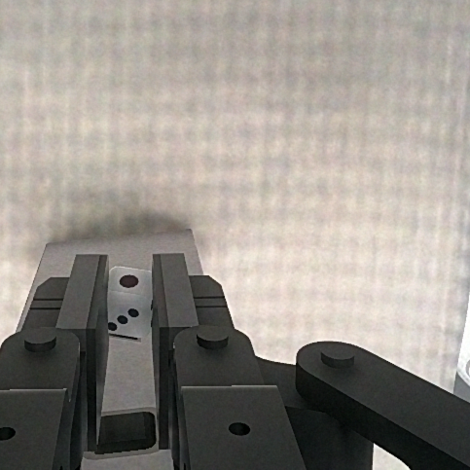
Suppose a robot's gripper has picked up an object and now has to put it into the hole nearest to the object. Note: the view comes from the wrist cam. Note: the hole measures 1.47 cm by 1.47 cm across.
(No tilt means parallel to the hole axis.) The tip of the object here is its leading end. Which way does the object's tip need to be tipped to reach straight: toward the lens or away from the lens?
Toward the lens, by 19.6°.

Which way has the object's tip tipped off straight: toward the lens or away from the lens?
Away from the lens, by 19.6°.

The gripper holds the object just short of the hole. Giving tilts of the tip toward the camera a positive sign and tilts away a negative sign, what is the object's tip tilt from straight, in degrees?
-19.6°

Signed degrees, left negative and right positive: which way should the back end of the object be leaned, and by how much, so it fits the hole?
-3.7°

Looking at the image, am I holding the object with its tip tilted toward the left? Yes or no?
Yes

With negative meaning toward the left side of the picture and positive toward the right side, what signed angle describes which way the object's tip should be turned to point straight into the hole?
+3.7°

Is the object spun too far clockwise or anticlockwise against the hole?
clockwise

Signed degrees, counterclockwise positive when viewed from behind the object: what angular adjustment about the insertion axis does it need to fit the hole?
+15.1

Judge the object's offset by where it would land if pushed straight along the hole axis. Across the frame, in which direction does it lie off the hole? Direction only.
right

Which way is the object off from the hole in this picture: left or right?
right

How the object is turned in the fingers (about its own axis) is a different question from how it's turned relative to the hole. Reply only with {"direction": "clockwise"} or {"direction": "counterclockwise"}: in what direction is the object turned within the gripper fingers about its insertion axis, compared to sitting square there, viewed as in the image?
{"direction": "clockwise"}

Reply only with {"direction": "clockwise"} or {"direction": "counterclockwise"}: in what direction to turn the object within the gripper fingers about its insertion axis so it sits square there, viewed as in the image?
{"direction": "counterclockwise"}
